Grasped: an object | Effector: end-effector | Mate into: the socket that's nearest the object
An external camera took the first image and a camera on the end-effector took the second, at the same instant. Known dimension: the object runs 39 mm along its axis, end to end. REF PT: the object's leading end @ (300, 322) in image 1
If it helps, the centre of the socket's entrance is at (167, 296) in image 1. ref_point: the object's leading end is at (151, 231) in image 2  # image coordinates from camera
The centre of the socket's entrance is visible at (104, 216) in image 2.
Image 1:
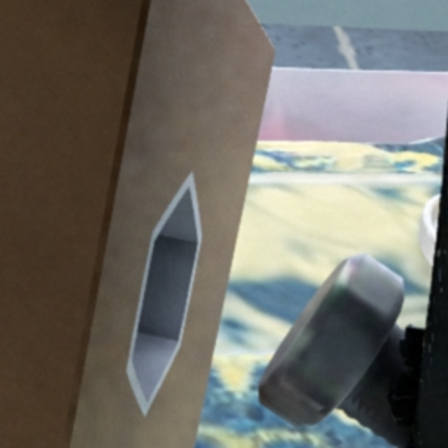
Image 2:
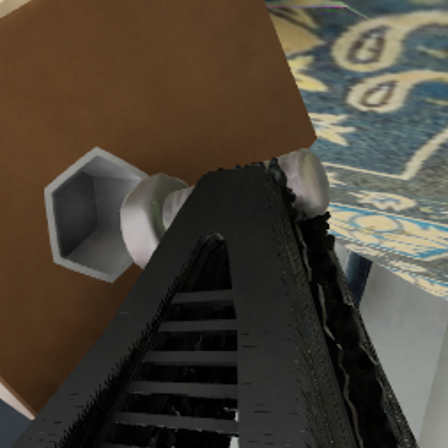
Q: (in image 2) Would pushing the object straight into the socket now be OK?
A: No. Tilt the object's rear end 21° toward the bottom of the picture and 11° nearer to the camera, pivoting on its leading end. Then push it straight in.
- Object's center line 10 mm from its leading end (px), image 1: (371, 369)
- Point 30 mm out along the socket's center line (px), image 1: (411, 349)
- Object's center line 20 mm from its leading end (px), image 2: (230, 206)
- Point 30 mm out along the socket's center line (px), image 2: (191, 230)
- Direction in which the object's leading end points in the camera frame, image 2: [-0.84, 0.24, 0.50]
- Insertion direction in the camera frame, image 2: [-0.72, -0.10, 0.69]
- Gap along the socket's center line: 17 mm
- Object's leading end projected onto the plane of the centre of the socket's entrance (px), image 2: (106, 223)
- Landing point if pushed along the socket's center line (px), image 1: (165, 293)

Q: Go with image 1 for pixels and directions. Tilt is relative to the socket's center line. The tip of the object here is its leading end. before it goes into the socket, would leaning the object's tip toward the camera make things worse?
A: yes

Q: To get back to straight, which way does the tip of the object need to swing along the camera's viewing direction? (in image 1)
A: Away from the camera
